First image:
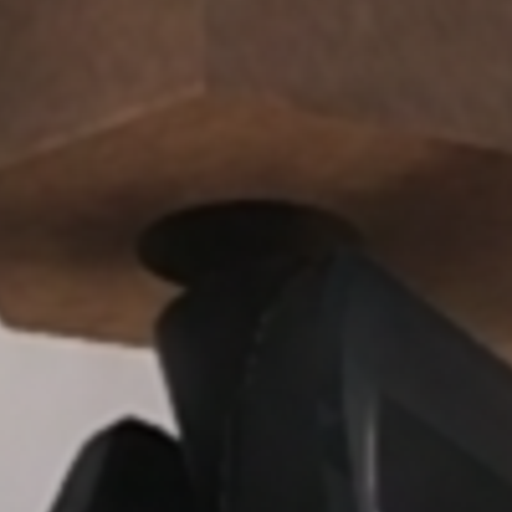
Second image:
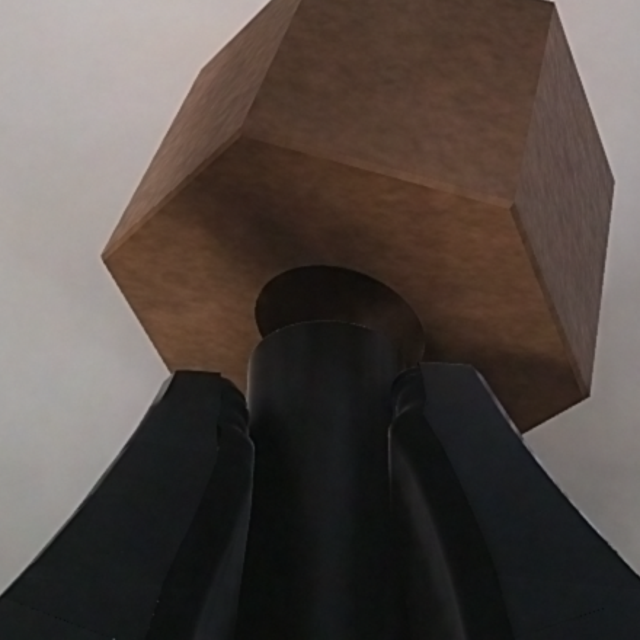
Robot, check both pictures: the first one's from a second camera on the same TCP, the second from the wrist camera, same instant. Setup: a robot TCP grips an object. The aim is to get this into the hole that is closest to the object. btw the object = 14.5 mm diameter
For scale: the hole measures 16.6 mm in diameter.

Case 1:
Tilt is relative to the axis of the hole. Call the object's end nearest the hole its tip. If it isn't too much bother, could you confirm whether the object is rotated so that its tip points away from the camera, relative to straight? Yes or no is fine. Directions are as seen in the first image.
Yes

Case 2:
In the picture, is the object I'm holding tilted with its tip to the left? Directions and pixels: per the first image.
Yes

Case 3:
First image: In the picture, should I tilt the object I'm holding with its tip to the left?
No
